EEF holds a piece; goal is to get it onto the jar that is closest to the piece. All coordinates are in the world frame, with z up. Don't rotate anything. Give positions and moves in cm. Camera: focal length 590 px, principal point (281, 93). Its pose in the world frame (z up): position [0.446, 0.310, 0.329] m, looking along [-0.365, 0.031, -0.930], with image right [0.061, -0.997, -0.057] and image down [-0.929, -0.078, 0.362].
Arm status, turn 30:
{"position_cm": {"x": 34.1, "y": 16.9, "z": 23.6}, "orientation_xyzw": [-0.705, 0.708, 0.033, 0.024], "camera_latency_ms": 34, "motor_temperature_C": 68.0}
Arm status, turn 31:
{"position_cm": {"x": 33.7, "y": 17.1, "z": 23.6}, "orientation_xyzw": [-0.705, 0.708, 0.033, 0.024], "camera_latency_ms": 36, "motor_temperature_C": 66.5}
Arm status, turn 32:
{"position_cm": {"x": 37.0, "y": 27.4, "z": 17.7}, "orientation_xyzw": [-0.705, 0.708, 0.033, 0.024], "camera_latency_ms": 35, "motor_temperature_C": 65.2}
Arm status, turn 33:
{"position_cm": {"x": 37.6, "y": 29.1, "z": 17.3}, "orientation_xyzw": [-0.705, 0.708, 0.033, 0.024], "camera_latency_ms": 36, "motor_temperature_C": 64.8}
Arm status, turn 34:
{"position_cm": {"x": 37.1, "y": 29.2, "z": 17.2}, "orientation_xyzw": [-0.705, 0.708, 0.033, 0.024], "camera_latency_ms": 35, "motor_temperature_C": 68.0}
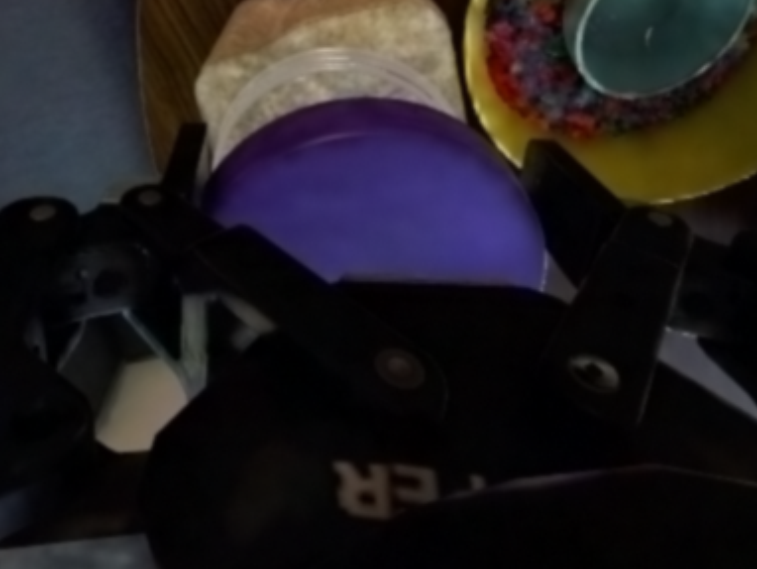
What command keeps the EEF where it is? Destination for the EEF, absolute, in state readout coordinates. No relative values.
{"x": 37.1, "y": 29.2, "z": 17.2}
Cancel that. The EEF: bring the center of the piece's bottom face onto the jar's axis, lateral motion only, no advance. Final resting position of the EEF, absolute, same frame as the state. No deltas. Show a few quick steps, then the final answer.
Now at {"x": 37.1, "y": 29.2, "z": 17.2}
Move by {"x": -0.2, "y": 0.3, "z": 0.0}
x: 37.1 - 0.2 = 36.9
y: 29.2 + 0.3 = 29.5
z: 17.2 + 0.0 = 17.2
So: {"x": 36.9, "y": 29.5, "z": 17.2}
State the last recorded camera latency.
35 ms
